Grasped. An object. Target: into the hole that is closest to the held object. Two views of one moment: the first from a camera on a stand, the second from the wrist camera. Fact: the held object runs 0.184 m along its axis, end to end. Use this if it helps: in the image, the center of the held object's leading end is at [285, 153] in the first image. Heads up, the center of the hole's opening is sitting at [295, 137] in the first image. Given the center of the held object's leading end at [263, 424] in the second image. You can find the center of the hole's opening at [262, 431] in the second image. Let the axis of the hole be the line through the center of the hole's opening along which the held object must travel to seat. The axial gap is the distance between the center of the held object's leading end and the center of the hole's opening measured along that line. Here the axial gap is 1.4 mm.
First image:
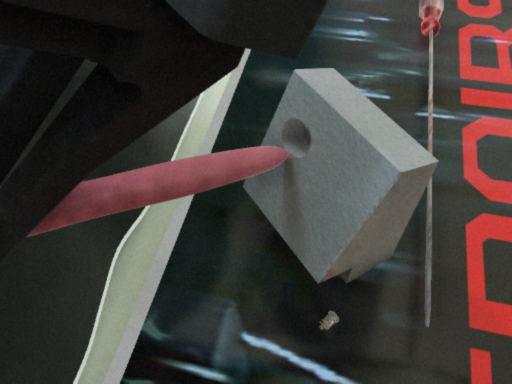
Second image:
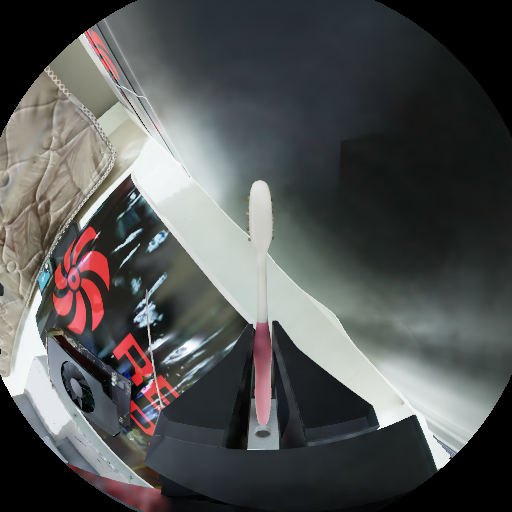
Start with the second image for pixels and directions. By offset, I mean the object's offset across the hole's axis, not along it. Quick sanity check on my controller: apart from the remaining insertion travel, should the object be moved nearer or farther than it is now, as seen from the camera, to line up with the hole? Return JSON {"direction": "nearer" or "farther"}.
{"direction": "nearer"}

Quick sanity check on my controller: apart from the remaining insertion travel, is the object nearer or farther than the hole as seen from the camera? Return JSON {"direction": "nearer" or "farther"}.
{"direction": "farther"}

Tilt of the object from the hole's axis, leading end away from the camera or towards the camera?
Towards

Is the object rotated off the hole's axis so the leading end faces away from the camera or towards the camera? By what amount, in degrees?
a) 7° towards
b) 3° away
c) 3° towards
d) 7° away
c

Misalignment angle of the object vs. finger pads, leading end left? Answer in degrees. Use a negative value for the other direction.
0

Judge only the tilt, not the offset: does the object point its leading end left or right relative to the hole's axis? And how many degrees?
0°
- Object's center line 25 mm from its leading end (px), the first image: [229, 166]
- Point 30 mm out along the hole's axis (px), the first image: [227, 149]
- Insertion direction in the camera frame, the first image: [0.77, -0.20, 0.61]
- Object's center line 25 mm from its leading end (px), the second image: [263, 409]
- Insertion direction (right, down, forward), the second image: [0.03, 0.97, 0.23]
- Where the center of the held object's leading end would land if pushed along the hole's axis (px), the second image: [263, 424]
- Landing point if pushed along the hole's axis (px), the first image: [288, 152]
